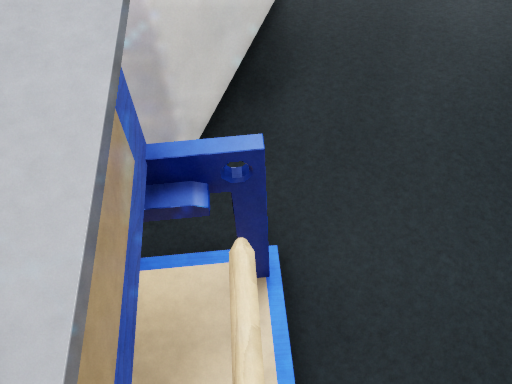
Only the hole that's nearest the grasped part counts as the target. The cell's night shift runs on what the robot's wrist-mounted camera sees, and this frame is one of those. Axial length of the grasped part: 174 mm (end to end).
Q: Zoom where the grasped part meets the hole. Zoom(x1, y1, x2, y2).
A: zoom(90, 80, 370, 360)
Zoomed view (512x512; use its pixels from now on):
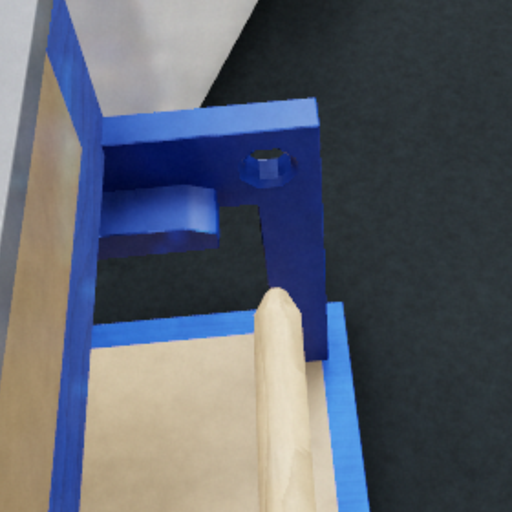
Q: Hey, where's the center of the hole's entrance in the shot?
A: [268, 168]
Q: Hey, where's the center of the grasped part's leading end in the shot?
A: [276, 293]
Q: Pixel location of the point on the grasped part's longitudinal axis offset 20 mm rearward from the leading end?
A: [281, 392]
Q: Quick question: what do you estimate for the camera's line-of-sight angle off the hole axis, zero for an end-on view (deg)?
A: 51
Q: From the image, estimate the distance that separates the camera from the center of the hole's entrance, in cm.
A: 17.7 cm
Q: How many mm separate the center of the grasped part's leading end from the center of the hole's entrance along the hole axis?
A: 33 mm
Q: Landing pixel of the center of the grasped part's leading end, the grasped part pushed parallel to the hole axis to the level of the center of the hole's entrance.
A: [265, 148]
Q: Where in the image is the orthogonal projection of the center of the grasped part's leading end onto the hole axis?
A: [279, 310]
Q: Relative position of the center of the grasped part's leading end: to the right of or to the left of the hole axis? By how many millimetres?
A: 0 mm
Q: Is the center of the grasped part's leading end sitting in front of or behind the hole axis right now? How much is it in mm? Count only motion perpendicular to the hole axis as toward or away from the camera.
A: 6 mm in front
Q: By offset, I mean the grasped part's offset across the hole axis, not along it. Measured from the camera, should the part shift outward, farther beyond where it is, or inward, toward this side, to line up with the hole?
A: Outward
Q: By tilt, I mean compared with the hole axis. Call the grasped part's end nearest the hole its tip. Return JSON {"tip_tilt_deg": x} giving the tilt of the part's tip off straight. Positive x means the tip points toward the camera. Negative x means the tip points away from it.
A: {"tip_tilt_deg": -8}
